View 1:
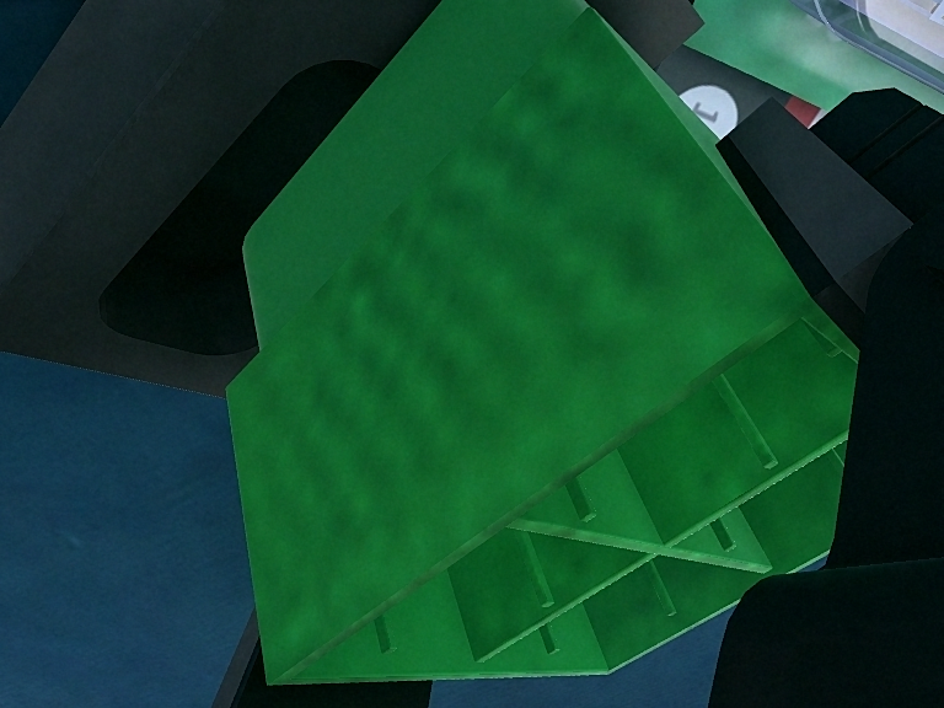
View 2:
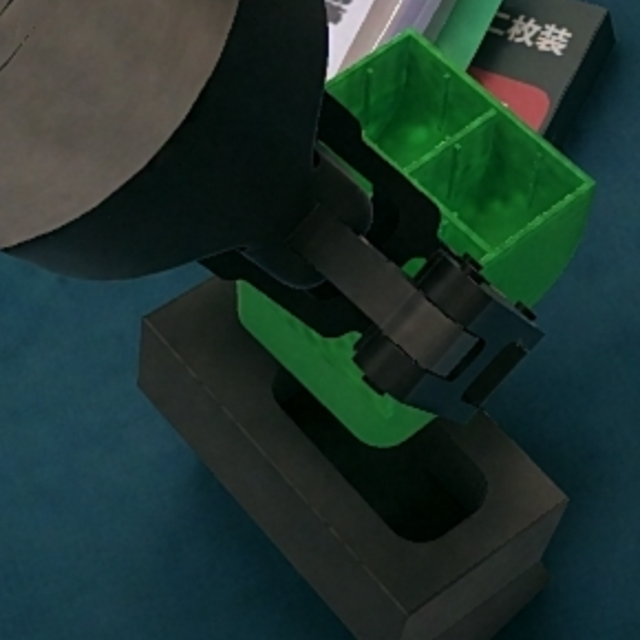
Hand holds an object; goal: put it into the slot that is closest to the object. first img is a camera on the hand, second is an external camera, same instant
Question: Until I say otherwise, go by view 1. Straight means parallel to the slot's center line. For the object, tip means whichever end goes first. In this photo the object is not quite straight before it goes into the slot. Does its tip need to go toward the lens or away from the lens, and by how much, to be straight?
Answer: Toward the lens, 5°
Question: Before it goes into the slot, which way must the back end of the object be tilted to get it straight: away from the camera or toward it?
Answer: The back end must be tilted 5° away from the camera.
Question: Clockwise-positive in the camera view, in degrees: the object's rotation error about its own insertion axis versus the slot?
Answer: -2°
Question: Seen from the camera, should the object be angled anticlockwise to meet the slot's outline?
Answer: No
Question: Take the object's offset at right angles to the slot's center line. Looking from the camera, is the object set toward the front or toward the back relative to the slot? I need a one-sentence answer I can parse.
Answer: It is set toward the front.
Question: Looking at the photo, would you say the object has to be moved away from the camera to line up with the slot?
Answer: Yes
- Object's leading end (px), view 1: (422, 162)
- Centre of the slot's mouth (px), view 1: (274, 234)
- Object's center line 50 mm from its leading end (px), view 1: (548, 463)
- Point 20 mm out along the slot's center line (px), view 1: (301, 342)
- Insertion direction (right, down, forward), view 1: [-0.31, -0.81, 0.50]
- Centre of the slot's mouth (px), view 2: (378, 436)
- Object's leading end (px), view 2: (341, 351)
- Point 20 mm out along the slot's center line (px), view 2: (391, 393)
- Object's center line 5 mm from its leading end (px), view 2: (342, 340)
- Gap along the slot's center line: 2.5 mm
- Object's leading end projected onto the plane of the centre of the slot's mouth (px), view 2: (340, 357)
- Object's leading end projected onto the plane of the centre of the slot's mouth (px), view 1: (417, 149)
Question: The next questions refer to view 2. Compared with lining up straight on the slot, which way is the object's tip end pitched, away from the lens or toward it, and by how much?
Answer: Away from the lens, 2°
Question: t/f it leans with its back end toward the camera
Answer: true
